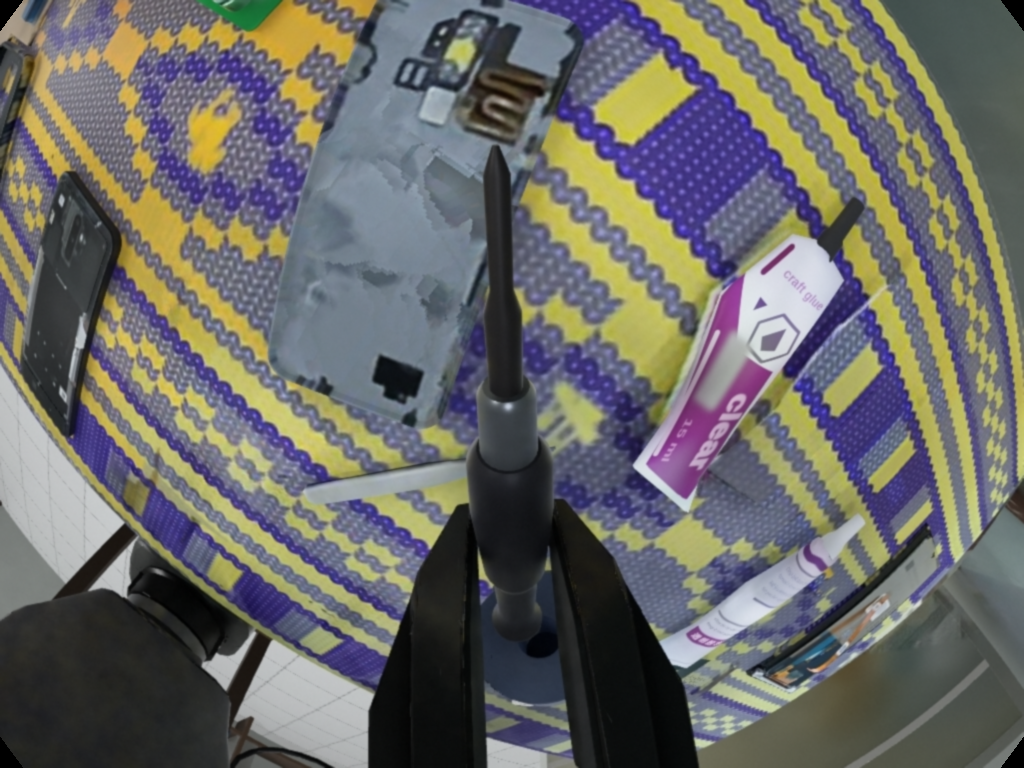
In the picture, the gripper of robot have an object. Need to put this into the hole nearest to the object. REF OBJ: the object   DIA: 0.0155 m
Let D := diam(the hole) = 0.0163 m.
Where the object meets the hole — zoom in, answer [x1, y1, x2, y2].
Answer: [450, 540, 600, 690]
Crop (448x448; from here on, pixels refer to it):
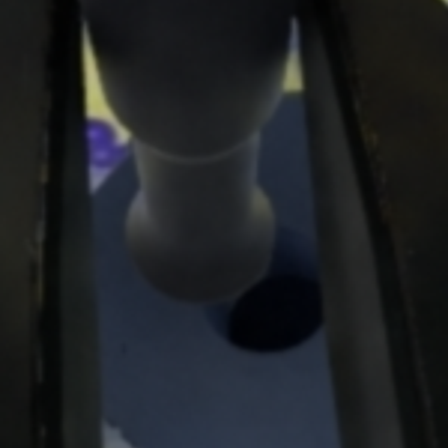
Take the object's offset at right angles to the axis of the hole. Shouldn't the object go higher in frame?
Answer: No
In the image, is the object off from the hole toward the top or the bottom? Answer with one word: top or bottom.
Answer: top
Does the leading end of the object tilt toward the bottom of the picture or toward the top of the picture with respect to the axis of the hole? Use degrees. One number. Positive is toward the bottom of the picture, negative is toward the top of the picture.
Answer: 2
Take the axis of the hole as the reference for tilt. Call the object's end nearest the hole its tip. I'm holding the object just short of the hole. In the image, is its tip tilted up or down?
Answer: Down
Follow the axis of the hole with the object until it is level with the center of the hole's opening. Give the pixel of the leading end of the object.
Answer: [223, 274]
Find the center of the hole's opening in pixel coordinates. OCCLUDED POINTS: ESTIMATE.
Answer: [267, 288]
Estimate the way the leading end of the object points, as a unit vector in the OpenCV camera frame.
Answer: [0.02, 0.72, 0.69]
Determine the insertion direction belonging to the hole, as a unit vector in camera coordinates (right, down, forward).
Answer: [0.14, 0.69, 0.71]
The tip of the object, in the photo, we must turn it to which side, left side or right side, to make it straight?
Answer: right
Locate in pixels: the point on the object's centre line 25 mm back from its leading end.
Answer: [197, 168]
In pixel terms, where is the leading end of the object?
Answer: [200, 237]
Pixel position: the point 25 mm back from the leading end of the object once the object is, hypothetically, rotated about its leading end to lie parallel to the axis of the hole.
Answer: [165, 177]
